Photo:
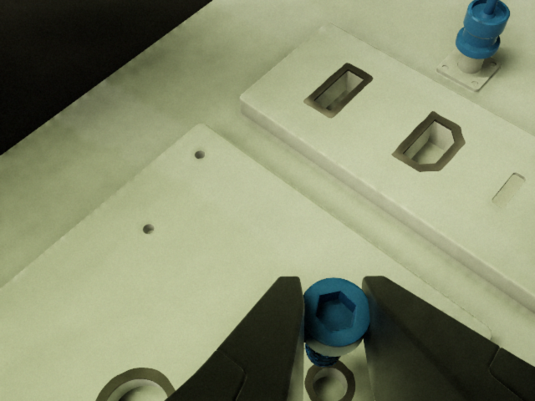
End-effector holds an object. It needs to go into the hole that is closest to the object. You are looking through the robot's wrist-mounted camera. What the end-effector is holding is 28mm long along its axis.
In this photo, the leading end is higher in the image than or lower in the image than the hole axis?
higher
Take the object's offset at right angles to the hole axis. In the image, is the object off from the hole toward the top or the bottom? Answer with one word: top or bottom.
top
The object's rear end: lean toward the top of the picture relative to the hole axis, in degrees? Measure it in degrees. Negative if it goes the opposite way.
-3
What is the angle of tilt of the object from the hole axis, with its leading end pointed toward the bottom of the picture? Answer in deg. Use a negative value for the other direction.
-3
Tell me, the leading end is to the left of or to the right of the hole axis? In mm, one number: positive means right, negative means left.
-2
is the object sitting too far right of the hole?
no
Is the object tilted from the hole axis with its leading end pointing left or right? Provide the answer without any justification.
left
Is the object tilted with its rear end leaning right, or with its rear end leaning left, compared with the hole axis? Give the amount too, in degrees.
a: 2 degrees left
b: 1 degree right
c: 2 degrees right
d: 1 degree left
c
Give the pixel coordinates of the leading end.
[323, 348]
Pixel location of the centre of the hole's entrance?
[330, 384]
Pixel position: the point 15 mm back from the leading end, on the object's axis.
[329, 330]
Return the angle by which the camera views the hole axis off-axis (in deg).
14
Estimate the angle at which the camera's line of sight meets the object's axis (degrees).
14
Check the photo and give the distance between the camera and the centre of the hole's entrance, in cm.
15.0 cm
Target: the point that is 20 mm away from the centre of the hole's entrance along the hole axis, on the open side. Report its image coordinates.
[335, 362]
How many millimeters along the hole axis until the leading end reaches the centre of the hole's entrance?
Can't tell exactly from nearly end-on: probably 13 to 29 mm. A look from the side would help.
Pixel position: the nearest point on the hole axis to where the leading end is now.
[335, 361]
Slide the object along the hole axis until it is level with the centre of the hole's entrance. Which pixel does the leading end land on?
[319, 372]
